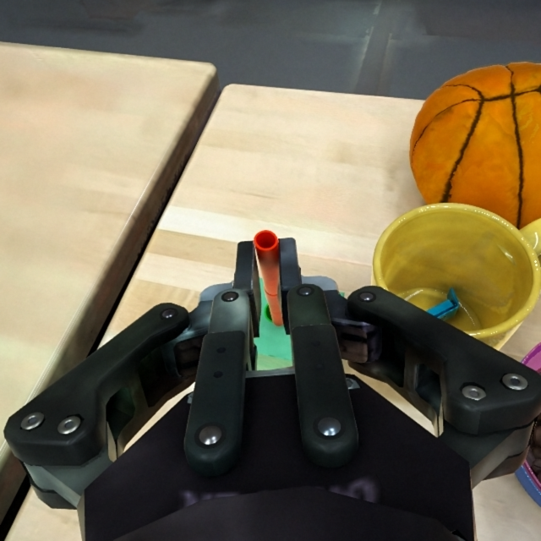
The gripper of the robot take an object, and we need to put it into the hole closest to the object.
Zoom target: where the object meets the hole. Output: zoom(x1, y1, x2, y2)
zoom(230, 260, 330, 360)
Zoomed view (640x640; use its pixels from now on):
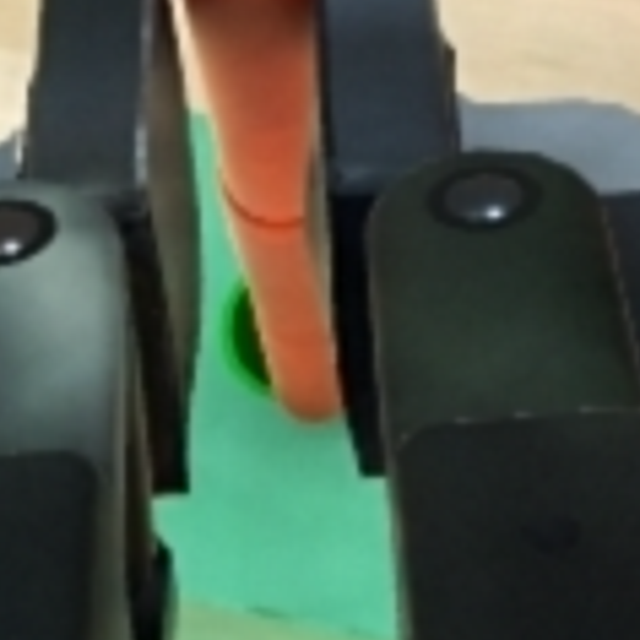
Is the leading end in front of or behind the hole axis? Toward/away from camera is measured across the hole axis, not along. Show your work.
Leading end at [315, 375], hole at [301, 324]
Gap along the axis ≈ 2.4 mm
Pushed straight in, it lands at [318, 385]
Its miss has a component of 63.5 px toward the viewer
Scale that way ≈ 8.53 px/mm
Offset = 63.5 / 8.53 = 7.4 mm
Answer: in front
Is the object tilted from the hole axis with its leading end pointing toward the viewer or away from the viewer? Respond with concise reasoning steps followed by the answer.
Leading end at [315, 375]
50 mm back along its center line: [297, 265]
If it were straight, that would be at [260, 131]
The difference has a component of 129.1 px toward the viewer
At about 9.73 px/mm, that's 129.1 / 9.73 = 13.3 mm
Its top leans asin(13.3 / 50) = 15° that way, so its leading end points away from the viewer
Answer: away
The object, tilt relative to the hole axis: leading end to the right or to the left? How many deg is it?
left, 1°
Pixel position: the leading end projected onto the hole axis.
[298, 314]
